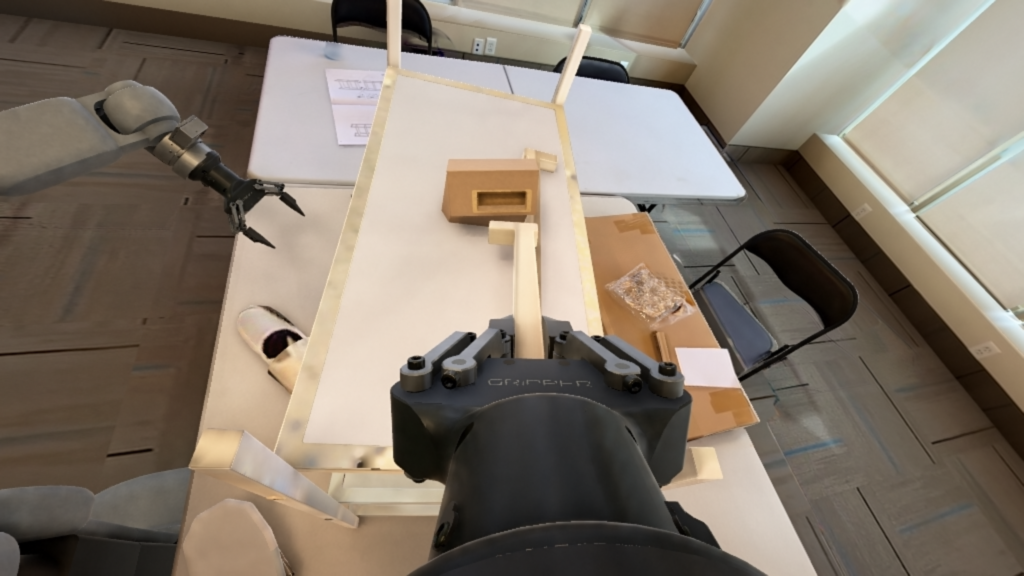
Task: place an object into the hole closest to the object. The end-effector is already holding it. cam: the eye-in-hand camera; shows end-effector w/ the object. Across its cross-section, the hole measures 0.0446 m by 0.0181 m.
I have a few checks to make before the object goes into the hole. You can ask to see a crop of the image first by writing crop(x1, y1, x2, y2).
crop(420, 170, 630, 380)
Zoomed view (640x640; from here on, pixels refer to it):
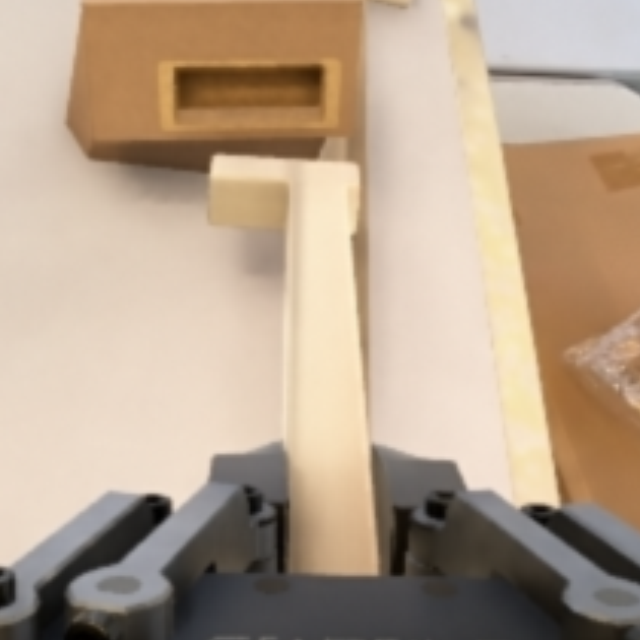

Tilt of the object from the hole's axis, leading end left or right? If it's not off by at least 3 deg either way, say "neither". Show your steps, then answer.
Leading end at (283, 182)
50 mm back along its center line: (281, 262)
If it were straight, that would be at (297, 273)
The difference has a component of 14.1 px left
At about 3.85 px/mm, that's 14.1 / 3.85 = 3.7 mm
Its back end leans asin(3.7 / 50) = 4° that way, so its leading end points right
Answer: right

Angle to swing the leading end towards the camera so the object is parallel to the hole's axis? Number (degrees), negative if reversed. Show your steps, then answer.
Leading end at (283, 182)
50 mm back along its center line: (281, 262)
If it were straight, that would be at (297, 273)
The difference has a component of 12.1 px towards the camera
At about 3.27 px/mm, that's 12.1 / 3.27 = 3.7 mm
Its back end leans asin(3.7 / 50) = 4° that way, so its leading end points away from the camera
Answer: 4

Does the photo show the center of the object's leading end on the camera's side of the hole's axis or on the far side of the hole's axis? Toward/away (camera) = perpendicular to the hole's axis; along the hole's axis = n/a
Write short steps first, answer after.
Leading end at (283, 182), hole at (250, 95)
Gap along the axis ≈ 14.7 mm
Pushed straight in, it lands at (280, 160)
Its miss has a component of 68.3 px away from the camera
Scale that way ≈ 3.08 px/mm
Offset = 68.3 / 3.08 = 22.2 mm
Answer: far side

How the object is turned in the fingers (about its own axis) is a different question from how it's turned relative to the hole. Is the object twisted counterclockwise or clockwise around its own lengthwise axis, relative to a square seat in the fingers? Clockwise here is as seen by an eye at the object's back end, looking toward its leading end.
clockwise

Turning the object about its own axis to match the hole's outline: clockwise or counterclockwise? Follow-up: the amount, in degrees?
3 deg counterclockwise

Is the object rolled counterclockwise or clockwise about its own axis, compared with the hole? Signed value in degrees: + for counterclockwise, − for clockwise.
-3

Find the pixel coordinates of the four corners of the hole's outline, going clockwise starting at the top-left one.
(172, 66), (326, 64), (324, 122), (174, 125)

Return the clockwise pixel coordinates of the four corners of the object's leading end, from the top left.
(212, 152), (358, 162), (352, 211), (211, 203)

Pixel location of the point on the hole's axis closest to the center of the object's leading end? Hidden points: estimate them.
(252, 116)

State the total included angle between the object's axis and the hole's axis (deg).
6
